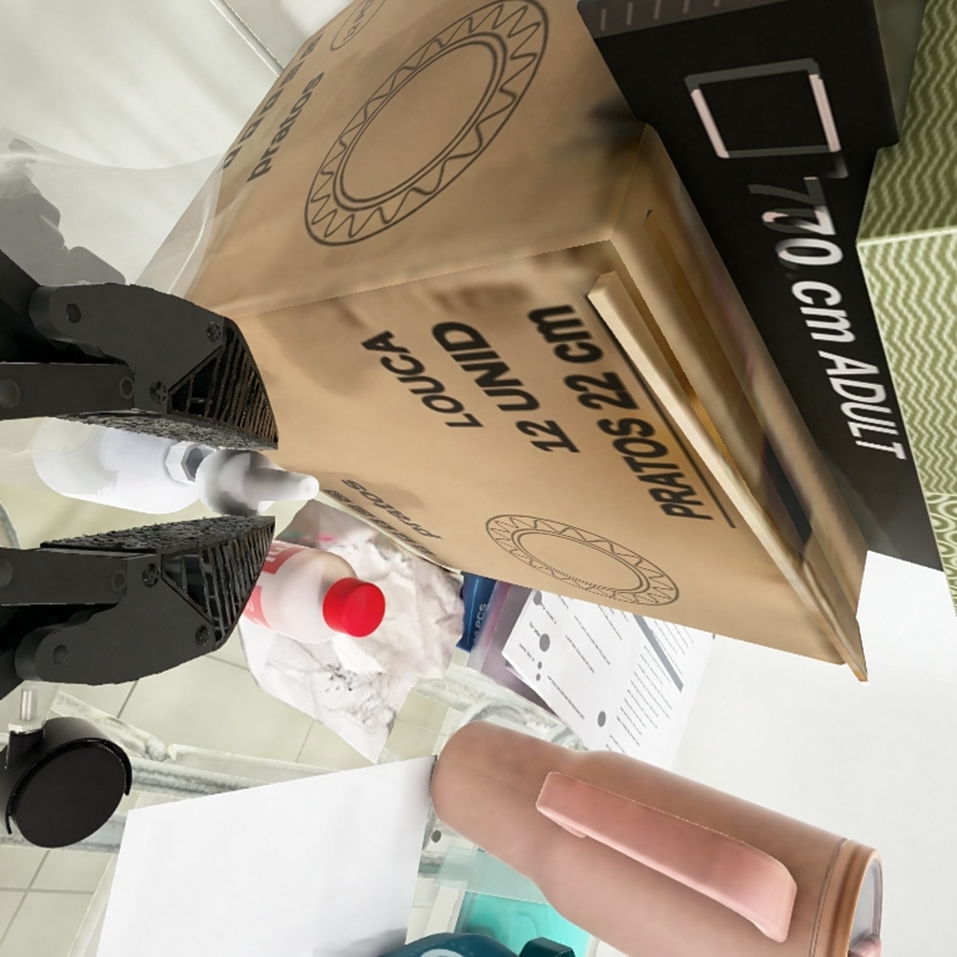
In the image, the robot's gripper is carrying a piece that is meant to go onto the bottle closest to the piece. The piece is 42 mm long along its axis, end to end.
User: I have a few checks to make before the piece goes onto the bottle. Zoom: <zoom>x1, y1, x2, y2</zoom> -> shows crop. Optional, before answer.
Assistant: <zoom>70, 360, 320, 610</zoom>
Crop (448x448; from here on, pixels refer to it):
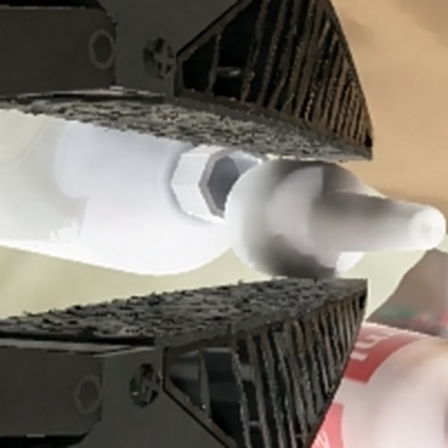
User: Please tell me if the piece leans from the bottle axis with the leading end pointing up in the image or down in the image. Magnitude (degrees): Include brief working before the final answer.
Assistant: Leading end at (278, 217)
30 mm back along its center line: (382, 224)
If it were straight, that would be at (377, 228)
The difference has a component of 4.2 px up in the image
At about 6.76 px/mm, that's 4.2 / 6.76 = 0.6 mm
Its rear end leans asin(0.6 / 30) = 1° that way, so its leading end points down in the image
=> down, 1°
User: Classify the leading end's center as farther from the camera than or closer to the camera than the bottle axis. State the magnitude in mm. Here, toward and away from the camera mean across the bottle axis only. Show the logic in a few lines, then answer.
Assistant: Leading end at (278, 217), bottle at (239, 184)
Gap along the axis ≈ 22.0 mm
Pushed straight on, it lands at (218, 210)
Its miss has a component of 18.3 px closer to the camera
Scale that way ≈ 5.52 px/mm
Offset = 18.3 / 5.52 = 3.3 mm
=> closer, 3.3 mm
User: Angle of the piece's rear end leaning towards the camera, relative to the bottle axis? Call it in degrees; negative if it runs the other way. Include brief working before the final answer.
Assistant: If it were straight, the piece would be seen about 27° from end-on
It's seen about 29° from end-on
Its rear end leans 29 - 27 = 2° farther from the camera, so its leading end points closer to the camera
=> -2
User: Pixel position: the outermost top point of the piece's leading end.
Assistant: (284, 158)
